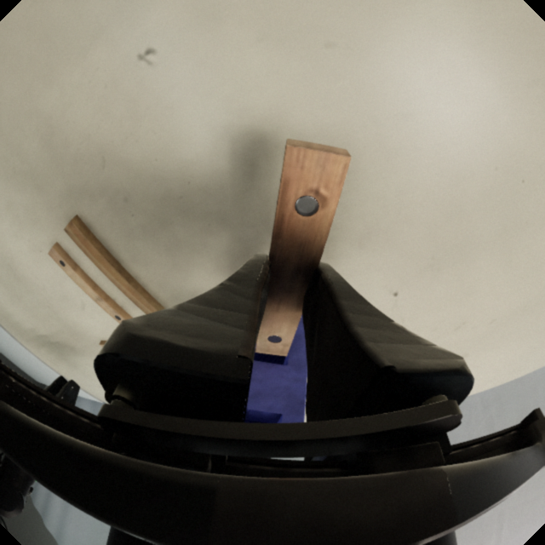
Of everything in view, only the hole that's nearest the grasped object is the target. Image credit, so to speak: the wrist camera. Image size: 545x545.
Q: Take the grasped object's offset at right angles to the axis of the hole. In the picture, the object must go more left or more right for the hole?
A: More left
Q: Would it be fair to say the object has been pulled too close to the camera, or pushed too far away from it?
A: pushed
